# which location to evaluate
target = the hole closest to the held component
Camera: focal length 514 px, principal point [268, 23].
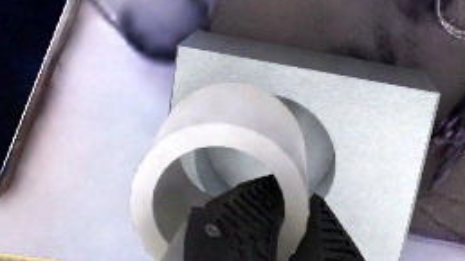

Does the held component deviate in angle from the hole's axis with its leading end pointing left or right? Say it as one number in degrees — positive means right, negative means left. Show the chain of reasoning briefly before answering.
Leading end at [232, 151]
30 mm back along its center line: [223, 186]
If it were straight, that would be at [218, 184]
The difference has a component of 5.1 px right
At about 2.61 px/mm, that's 5.1 / 2.61 = 2.0 mm
Its tail end leans asin(2.0 / 30) = 4° that way, so its leading end points left
Answer: -4

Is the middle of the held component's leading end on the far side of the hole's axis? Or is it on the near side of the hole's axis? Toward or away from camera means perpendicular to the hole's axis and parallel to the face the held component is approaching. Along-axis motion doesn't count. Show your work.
Leading end at [232, 151], hole at [264, 161]
Gap along the axis ≈ 19.2 mm
Pushed straight in, it lands at [238, 134]
Its miss has a component of 17.7 px to the near side
Scale that way ≈ 1.95 px/mm
Offset = 17.7 / 1.95 = 9.1 mm
Answer: Near side

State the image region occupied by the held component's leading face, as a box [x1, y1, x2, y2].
[159, 82, 304, 217]

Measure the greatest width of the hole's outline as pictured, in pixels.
142 px

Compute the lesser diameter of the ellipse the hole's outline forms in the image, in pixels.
131 px

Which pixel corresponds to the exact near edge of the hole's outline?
[285, 97]

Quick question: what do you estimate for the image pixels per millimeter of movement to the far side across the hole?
1.9

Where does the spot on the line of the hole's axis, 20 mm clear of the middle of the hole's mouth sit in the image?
[259, 181]

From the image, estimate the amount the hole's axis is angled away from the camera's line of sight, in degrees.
26 deg

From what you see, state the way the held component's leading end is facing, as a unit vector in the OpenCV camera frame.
[0.04, -0.20, 0.98]
